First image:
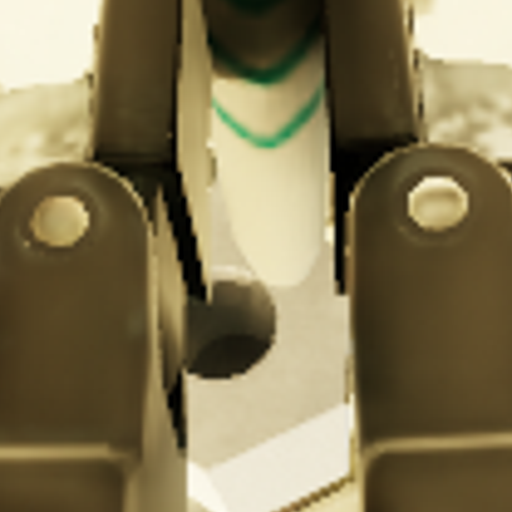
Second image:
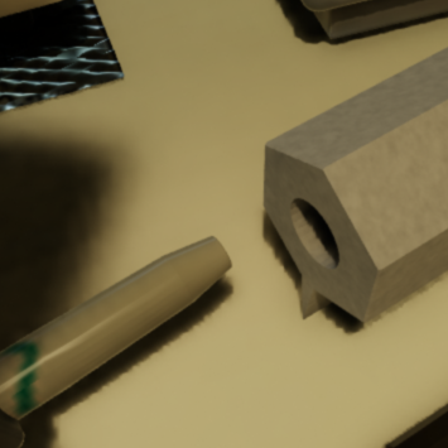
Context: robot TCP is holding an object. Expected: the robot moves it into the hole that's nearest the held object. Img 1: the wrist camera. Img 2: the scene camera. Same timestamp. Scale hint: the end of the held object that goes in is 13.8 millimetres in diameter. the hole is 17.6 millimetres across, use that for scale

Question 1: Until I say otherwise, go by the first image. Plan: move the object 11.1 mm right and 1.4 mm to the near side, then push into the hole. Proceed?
Not yet. That move goes the wrong way. Tilt the object's rear end 6° to the near side, pivoting on its leading end. Shift the object 11.1 mm left and 1.4 mm to the near side. Then guide it straight in.
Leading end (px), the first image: (283, 259)
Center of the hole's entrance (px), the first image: (217, 322)
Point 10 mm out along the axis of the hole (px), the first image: (211, 303)
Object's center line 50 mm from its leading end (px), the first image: (265, 66)
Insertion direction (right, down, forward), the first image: [0.09, 0.40, 0.91]
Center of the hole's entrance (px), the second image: (314, 234)
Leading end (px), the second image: (222, 251)
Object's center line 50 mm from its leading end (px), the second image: (27, 374)
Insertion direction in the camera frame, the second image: [0.84, -0.47, 0.28]
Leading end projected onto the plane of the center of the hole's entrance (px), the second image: (286, 215)
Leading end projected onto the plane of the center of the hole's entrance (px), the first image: (288, 295)
